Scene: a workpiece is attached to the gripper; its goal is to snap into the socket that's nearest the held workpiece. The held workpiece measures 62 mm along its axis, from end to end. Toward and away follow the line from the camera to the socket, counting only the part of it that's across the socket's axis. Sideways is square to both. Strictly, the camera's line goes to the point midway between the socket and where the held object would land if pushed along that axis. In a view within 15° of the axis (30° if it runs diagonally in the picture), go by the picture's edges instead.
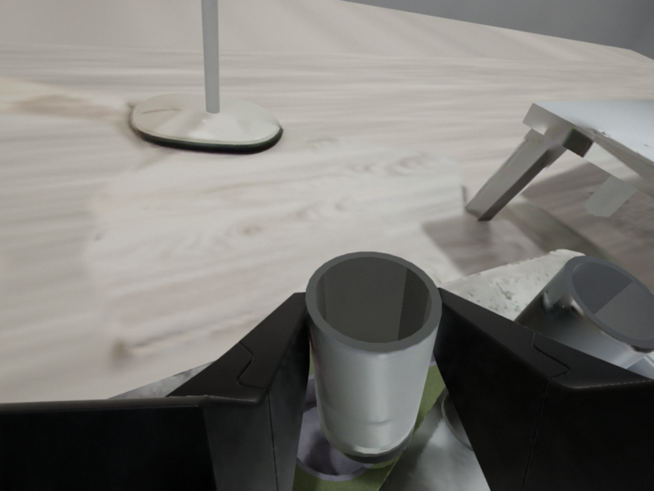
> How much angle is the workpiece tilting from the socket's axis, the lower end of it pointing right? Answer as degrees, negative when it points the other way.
+12
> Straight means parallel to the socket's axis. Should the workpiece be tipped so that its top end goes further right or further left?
right
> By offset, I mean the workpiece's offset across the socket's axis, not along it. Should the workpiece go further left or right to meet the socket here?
left
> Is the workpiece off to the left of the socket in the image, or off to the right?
It's off to the right.
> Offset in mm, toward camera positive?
-5.4 mm
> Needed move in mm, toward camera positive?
5.4 mm
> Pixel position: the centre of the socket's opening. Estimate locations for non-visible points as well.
(331, 421)
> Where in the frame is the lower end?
(365, 413)
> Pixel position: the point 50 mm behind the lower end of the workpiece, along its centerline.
(370, 326)
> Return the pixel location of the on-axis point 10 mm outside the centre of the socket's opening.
(336, 409)
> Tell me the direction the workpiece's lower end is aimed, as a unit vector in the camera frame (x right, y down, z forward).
[0.04, 0.76, 0.65]
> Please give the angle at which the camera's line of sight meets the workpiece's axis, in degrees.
26°
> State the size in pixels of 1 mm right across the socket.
2.8
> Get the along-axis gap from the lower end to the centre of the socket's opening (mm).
8.1 mm
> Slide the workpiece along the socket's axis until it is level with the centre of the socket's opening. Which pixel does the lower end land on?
(360, 423)
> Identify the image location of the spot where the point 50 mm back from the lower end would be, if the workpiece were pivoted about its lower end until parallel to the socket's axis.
(409, 332)
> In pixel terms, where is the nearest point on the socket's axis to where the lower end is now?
(335, 412)
